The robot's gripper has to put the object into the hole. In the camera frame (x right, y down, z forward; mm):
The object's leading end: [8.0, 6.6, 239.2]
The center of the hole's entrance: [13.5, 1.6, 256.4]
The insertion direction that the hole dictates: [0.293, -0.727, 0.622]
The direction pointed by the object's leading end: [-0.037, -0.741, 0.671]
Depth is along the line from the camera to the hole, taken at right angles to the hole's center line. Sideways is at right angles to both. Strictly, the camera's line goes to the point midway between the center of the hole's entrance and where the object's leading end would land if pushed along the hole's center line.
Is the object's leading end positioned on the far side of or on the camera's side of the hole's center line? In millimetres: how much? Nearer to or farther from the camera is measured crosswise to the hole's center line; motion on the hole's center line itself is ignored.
9.5 mm to the camera's side
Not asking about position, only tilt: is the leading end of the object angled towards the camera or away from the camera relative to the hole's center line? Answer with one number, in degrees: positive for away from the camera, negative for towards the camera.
5.3
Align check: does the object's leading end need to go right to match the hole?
Yes
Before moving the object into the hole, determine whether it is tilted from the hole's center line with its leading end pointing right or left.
Left
